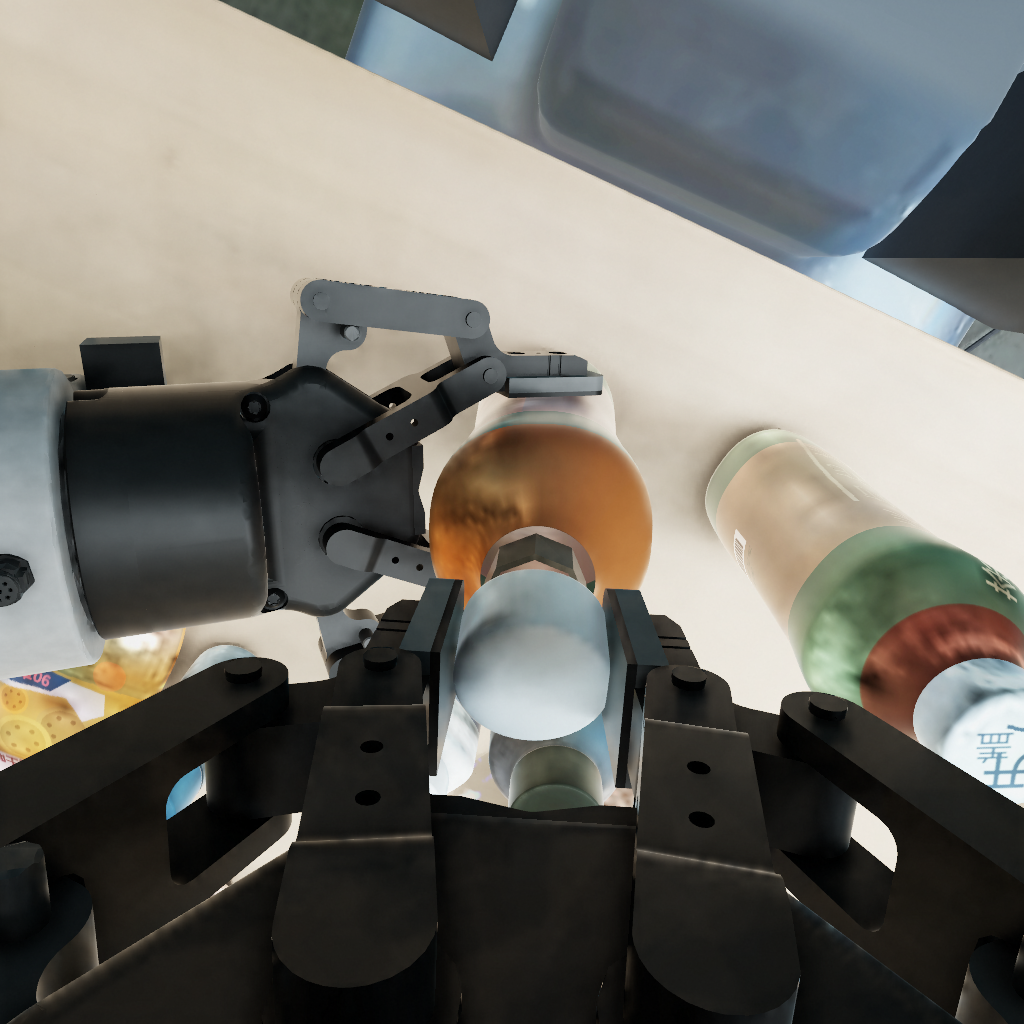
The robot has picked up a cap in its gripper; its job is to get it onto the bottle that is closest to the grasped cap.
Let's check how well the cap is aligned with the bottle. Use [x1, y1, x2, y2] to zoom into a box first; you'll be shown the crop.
[410, 470, 660, 720]
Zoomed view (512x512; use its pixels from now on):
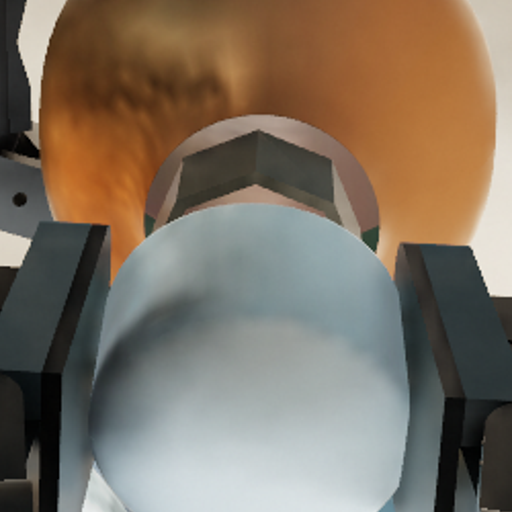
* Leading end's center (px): (254, 321)
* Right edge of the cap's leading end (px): (403, 328)
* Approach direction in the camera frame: [0.05, -0.31, 0.95]
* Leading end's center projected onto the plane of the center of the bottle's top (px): (257, 245)
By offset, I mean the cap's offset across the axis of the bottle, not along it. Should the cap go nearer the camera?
No
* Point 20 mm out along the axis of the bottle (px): (250, 360)
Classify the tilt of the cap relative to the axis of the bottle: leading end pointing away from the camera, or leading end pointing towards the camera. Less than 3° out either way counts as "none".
Towards
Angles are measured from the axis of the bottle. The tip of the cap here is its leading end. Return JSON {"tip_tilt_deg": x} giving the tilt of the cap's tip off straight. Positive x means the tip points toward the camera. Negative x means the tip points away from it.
{"tip_tilt_deg": 12}
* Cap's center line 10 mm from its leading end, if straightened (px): (251, 370)
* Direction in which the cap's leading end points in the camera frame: [0.04, -0.50, 0.86]
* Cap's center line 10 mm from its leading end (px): (252, 389)
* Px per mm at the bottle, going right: 9.0
